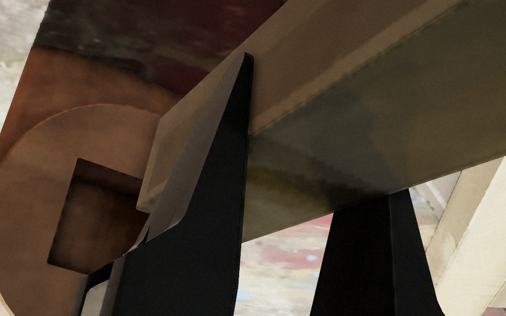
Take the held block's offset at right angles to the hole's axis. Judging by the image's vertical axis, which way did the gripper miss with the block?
Up
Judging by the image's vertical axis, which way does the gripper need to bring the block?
Down
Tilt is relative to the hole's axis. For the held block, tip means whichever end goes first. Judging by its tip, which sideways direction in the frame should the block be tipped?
Left
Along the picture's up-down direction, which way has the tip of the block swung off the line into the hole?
Upward
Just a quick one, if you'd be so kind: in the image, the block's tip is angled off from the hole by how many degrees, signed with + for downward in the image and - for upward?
-2°
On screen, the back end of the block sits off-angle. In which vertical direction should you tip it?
Up
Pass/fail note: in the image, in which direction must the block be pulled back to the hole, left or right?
Left
